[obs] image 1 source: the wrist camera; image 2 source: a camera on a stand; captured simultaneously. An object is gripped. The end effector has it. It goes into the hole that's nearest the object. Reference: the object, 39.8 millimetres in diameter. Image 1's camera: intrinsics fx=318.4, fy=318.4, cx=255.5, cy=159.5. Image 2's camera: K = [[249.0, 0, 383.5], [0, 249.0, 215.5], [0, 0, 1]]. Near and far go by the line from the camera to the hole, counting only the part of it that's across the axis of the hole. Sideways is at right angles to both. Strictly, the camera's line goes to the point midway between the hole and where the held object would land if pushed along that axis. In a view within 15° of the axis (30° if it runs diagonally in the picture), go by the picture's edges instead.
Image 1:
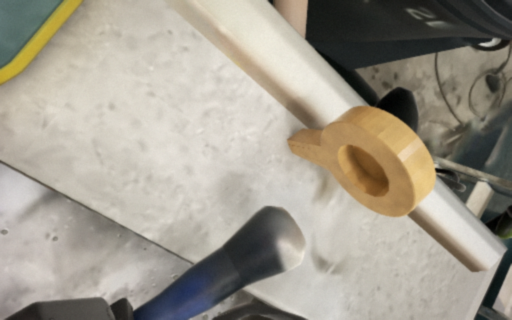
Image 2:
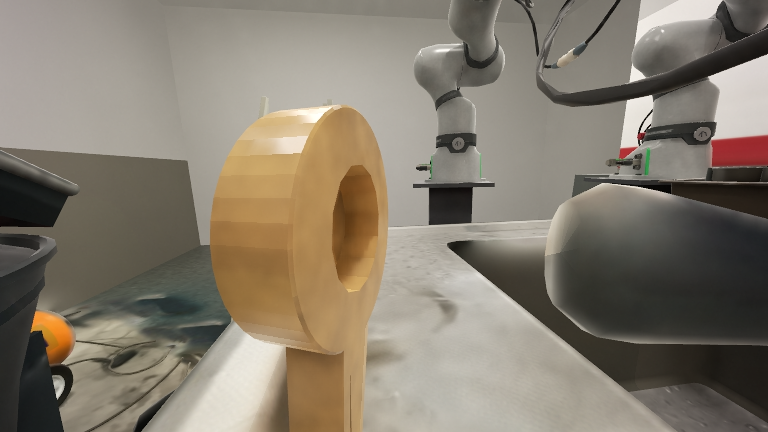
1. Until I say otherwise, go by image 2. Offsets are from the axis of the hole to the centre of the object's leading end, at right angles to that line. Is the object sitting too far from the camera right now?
Yes

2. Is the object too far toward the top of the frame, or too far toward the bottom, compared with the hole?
Too far toward the bottom

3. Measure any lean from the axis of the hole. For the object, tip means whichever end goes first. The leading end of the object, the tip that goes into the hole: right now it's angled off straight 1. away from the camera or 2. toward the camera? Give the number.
1

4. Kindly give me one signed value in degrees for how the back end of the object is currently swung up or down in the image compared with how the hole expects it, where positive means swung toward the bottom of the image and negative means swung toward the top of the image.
+6°
